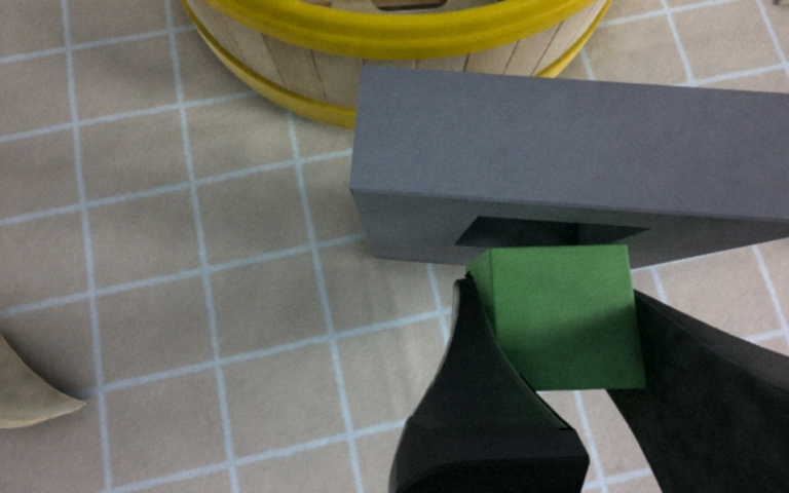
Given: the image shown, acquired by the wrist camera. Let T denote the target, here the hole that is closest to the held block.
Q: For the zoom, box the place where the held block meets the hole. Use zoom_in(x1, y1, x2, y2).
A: zoom_in(320, 93, 720, 493)
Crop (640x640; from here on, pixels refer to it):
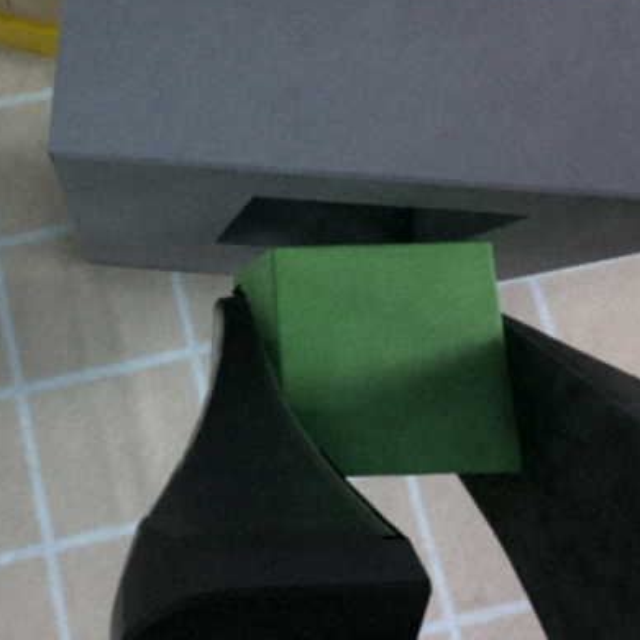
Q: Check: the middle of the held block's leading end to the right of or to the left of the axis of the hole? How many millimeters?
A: 0.1 mm left
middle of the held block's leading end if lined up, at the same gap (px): [344, 253]
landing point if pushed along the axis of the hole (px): [344, 240]
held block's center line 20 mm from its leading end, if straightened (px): [342, 373]
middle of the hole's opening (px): [345, 231]
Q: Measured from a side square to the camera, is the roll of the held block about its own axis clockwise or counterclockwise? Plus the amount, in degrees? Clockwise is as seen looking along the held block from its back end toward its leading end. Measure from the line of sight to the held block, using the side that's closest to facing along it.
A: 19° clockwise
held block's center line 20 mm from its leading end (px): [354, 374]
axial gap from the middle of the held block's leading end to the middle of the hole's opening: 3.7 mm
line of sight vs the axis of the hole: 78°
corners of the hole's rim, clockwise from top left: [251, 195], [533, 215], [411, 258], [213, 243]
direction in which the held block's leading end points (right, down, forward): [-0.03, -0.98, 0.19]
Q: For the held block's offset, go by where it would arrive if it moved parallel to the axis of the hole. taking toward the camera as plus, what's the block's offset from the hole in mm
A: -7.1 mm
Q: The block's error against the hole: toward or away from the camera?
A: Away
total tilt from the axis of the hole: 6°
